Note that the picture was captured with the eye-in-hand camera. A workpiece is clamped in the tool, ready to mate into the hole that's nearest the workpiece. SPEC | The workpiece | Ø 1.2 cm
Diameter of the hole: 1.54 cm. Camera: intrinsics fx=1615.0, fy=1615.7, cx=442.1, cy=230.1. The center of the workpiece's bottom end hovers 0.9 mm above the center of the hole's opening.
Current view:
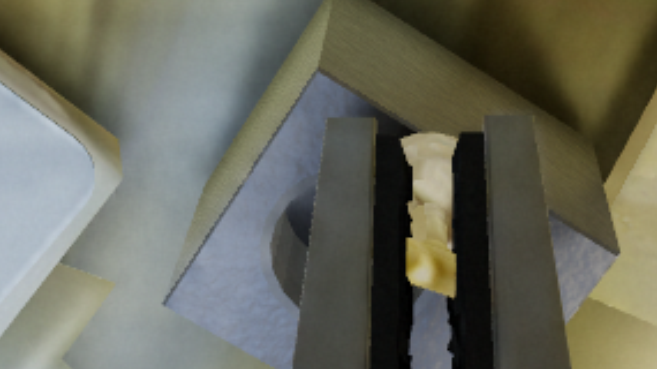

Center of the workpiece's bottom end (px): (428, 195)
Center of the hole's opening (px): (352, 253)
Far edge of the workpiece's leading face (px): (424, 257)
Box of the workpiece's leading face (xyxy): [364, 132, 493, 256]
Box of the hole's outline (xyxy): [271, 177, 434, 326]
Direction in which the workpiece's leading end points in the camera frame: [-0.01, -0.30, 0.95]
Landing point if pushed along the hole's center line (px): (429, 191)
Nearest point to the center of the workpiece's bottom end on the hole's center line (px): (352, 257)

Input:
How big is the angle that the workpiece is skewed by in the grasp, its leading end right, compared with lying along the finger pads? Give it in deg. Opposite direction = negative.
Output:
0

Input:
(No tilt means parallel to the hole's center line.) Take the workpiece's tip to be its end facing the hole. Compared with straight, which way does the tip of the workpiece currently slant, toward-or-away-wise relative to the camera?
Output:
Away from the camera

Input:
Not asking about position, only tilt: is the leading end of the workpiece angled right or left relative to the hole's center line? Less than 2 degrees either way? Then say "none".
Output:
none

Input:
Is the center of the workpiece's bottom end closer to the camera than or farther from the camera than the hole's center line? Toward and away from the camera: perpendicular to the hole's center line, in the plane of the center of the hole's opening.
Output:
Closer
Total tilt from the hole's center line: 6 degrees
